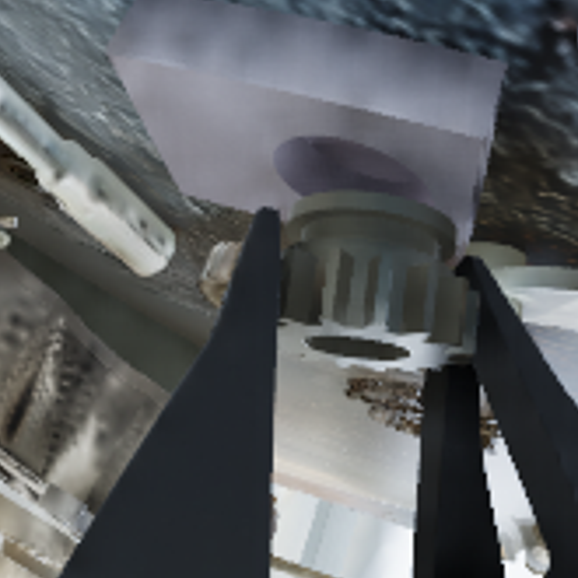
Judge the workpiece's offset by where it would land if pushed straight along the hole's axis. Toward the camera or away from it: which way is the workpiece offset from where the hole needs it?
Toward
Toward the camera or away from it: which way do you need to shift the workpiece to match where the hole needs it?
Away
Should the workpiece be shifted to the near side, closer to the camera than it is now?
No
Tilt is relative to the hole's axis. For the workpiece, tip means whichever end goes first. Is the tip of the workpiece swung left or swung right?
It's swung left.
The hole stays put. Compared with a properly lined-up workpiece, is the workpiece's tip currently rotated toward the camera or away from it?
The tip is rotated 2° toward the camera.
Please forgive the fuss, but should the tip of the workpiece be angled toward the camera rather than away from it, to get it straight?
No
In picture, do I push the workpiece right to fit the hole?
No
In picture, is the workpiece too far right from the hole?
Yes
